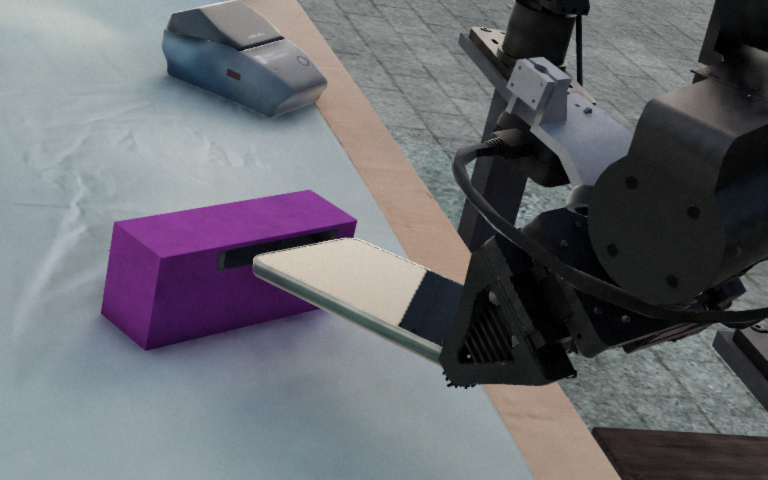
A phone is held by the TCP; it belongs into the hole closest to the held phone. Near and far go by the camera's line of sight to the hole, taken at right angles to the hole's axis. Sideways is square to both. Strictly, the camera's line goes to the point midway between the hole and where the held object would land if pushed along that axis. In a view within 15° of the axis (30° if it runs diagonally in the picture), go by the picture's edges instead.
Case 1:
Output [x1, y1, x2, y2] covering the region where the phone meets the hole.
[110, 140, 430, 460]
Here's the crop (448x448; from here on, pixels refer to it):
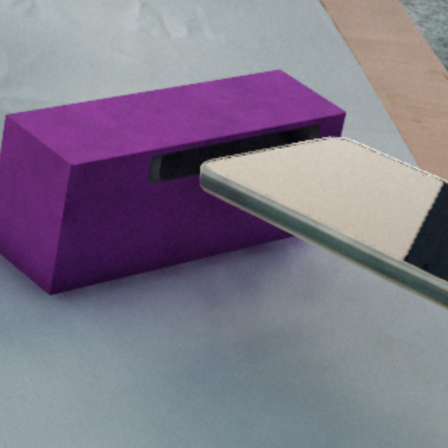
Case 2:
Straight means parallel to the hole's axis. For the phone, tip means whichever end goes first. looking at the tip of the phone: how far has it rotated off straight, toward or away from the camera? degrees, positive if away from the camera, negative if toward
+5.0°
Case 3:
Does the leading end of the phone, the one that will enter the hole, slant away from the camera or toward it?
away
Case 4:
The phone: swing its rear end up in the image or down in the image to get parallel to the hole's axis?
down
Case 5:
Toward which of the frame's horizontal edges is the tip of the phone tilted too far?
Toward the bottom edge
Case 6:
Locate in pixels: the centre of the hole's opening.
(237, 153)
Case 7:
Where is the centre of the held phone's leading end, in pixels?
(266, 158)
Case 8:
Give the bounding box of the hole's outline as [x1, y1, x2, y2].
[157, 126, 311, 181]
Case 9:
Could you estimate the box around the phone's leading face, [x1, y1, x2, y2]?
[197, 135, 332, 183]
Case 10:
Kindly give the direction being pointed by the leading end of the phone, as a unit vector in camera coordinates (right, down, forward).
[-0.69, -0.29, 0.66]
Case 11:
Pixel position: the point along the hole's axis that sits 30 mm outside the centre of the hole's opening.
(284, 185)
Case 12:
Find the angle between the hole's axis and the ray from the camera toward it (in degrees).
49.6°
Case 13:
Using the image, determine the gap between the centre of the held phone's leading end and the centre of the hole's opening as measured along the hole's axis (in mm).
15.3 mm
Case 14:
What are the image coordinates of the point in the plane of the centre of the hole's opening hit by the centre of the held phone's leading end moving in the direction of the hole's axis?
(243, 142)
